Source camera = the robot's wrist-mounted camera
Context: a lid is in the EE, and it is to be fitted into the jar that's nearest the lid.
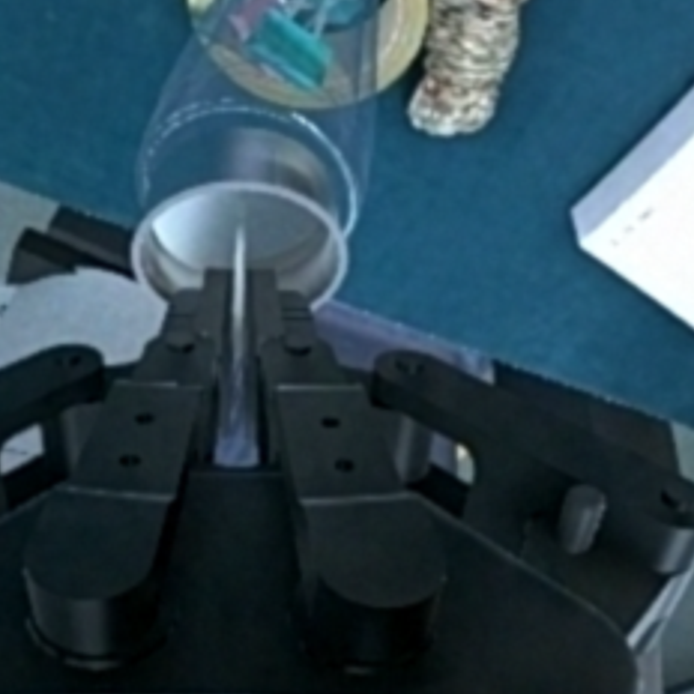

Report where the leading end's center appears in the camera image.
x=240, y=201
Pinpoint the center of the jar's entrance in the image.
x=245, y=199
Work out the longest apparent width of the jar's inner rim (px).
202
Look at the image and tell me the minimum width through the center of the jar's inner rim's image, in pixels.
157
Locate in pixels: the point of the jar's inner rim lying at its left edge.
x=147, y=171
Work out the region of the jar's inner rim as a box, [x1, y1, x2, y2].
[147, 111, 347, 272]
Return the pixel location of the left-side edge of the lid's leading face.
x=148, y=187
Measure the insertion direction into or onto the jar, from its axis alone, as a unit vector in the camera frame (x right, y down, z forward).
[0.21, -0.68, 0.70]
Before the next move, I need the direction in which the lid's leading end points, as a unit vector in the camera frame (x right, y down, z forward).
[0.04, -0.74, 0.67]
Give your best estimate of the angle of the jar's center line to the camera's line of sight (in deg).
39.8
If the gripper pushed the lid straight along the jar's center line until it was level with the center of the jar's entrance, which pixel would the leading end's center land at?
x=244, y=186
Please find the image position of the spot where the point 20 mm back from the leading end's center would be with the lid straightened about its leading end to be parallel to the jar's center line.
x=225, y=254
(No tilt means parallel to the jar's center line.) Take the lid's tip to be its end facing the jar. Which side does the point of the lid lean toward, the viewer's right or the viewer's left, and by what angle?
The viewer's left, 10.4°
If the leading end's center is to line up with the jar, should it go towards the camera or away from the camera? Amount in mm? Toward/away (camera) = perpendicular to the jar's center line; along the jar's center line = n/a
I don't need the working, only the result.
4.2 mm away
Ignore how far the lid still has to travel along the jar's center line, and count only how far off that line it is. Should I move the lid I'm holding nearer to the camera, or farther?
I should move it farther.
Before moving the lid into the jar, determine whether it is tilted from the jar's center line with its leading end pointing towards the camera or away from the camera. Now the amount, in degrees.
1.8° towards
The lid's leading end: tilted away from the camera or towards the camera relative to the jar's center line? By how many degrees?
1.8° towards
